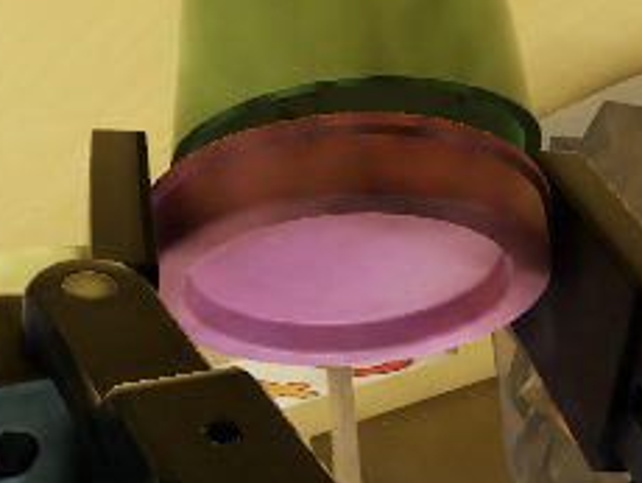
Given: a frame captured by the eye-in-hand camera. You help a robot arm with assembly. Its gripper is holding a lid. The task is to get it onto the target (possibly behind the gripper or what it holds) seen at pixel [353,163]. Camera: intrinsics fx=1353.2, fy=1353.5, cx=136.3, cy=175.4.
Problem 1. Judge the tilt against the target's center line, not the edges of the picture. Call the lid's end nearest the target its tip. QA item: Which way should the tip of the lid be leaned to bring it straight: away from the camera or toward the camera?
The tip should be leaned 6° toward the camera.
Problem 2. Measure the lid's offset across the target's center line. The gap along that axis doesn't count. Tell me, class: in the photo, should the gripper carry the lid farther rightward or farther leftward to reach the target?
It should carry it farther rightward.
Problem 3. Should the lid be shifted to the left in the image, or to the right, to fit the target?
It should be shifted to the right.
